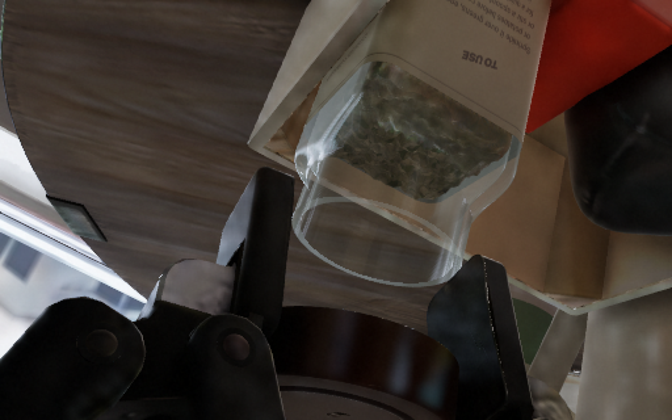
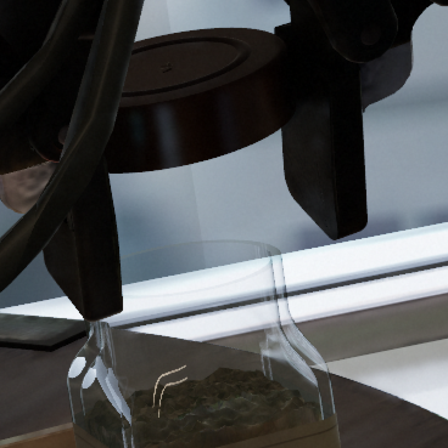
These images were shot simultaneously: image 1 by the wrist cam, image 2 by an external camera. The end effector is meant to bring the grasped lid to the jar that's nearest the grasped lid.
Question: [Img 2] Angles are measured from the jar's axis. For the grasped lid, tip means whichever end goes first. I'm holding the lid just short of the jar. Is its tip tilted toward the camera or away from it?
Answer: Away from the camera.
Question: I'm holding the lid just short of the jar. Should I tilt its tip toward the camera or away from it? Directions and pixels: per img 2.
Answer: Toward the camera.
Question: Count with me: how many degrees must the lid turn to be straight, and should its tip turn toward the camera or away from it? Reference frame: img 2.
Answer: 5 degrees, toward the camera.
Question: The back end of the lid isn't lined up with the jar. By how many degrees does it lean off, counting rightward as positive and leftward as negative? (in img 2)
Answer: -4°
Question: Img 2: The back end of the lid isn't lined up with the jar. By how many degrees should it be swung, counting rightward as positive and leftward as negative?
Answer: +4°
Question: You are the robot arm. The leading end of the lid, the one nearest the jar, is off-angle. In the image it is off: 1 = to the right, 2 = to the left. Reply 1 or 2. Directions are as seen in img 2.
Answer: 1
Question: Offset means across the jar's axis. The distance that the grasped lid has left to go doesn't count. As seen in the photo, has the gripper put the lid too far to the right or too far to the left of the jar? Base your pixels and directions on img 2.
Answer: It has put it too far to the right.
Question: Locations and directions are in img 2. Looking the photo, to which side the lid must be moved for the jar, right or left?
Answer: Left
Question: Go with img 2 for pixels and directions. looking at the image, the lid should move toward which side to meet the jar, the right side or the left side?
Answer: the left side
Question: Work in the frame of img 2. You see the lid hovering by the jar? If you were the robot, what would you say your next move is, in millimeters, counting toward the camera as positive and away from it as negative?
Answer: -5 mm
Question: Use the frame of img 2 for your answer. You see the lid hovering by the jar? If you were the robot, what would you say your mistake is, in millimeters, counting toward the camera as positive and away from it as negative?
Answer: +5 mm
